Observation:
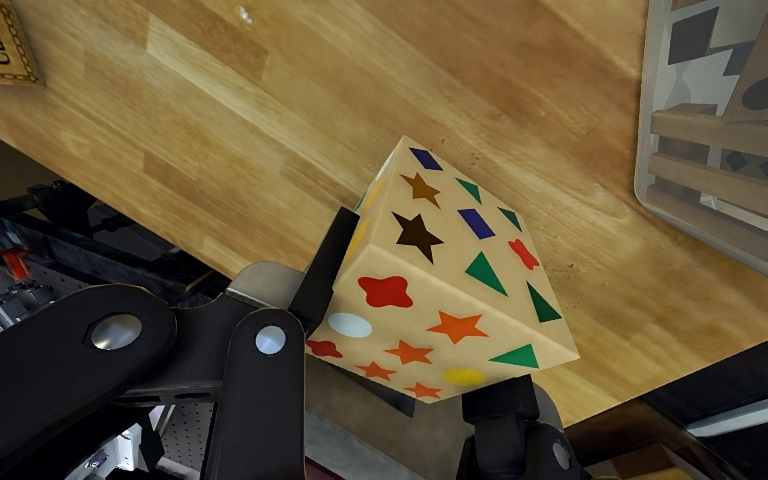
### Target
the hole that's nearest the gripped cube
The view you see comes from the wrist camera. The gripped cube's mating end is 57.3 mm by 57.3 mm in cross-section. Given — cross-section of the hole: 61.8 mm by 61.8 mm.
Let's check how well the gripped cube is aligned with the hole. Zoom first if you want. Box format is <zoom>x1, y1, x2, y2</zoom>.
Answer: <zoom>130, 80, 530, 480</zoom>
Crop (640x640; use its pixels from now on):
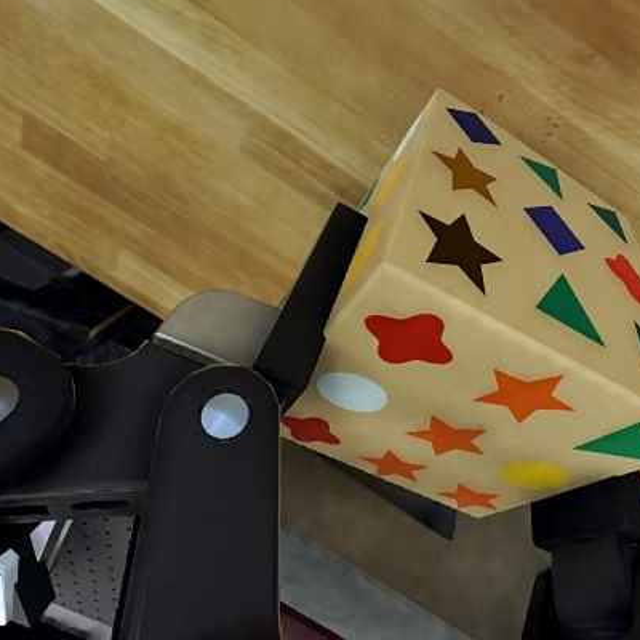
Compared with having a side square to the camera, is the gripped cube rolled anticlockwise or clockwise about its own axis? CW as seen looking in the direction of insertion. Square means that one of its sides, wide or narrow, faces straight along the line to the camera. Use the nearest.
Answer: anticlockwise
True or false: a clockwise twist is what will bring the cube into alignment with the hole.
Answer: True
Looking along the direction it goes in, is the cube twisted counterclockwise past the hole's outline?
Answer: Yes.
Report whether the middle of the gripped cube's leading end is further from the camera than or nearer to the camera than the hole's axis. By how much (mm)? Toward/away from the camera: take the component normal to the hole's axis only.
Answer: nearer, 11.6 mm
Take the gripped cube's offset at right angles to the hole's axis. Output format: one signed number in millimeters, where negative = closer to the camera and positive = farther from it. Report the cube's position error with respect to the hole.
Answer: -11.6
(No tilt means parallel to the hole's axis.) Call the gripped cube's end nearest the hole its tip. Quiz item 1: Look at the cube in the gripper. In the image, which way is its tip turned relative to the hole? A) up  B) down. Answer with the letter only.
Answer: A
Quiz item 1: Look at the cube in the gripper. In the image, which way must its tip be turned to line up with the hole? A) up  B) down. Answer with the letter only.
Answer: B
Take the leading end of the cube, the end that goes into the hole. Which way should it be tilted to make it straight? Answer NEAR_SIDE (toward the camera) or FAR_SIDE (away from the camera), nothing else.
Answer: NEAR_SIDE
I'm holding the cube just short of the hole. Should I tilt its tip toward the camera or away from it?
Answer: Toward the camera.
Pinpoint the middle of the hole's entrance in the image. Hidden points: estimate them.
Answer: (385, 389)
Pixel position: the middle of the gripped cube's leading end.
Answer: (396, 365)
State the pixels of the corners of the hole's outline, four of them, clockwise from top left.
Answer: (338, 282), (468, 376), (454, 545), (249, 411)
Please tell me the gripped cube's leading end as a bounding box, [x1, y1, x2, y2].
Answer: [248, 246, 484, 520]
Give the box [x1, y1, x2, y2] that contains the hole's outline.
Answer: [249, 282, 468, 545]
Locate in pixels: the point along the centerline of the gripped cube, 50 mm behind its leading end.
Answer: (524, 254)
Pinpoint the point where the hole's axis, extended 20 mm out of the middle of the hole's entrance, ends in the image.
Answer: (423, 353)
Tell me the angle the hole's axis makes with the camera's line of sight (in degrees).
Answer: 48°
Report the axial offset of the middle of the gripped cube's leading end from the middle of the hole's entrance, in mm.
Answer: 19.0 mm
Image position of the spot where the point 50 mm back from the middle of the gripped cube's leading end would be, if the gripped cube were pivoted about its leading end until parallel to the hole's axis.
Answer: (529, 233)
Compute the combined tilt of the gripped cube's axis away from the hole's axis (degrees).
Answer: 12°
